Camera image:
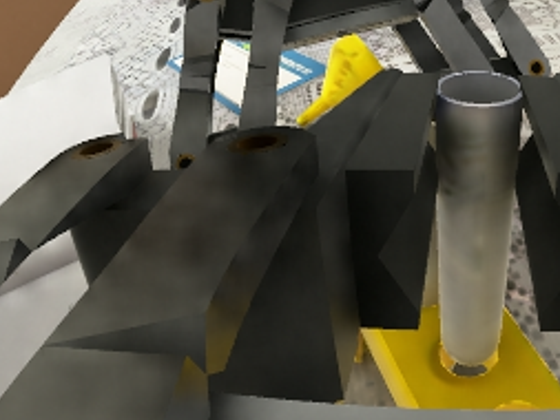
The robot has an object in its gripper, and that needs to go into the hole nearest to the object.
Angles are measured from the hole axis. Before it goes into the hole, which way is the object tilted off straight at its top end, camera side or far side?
Far side

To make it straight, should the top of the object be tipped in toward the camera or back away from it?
It should be tipped 6 degrees in toward the camera.

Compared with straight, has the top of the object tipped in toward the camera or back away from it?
It has tipped 6 degrees back away from the camera.
